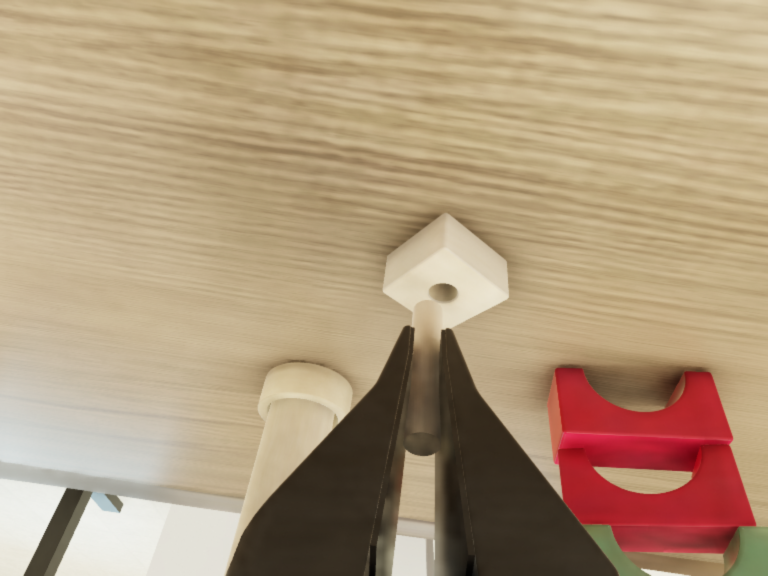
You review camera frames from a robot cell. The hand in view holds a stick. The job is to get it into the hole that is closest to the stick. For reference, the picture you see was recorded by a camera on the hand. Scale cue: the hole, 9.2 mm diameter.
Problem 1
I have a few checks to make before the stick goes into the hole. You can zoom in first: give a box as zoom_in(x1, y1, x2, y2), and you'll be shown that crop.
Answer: zoom_in(310, 230, 520, 440)
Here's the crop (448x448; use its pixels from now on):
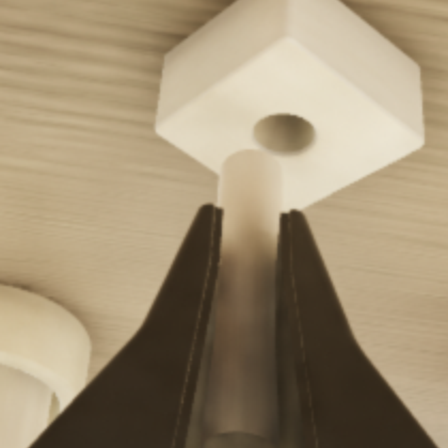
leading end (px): (251, 172)
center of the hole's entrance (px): (283, 137)
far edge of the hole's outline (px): (282, 157)
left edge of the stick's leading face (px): (219, 171)
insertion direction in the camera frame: [0.10, -0.75, 0.66]
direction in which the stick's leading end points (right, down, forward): [0.09, -0.61, 0.79]
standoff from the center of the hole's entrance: 10.0 mm
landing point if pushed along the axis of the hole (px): (254, 119)
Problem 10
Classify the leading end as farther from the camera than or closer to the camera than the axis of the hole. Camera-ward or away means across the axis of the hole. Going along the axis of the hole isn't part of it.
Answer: closer
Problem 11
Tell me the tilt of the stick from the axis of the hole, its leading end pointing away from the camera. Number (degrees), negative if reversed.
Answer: 11
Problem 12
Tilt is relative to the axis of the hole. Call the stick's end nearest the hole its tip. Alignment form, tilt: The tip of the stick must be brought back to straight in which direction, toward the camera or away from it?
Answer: The tip must be brought back 11° toward the camera.
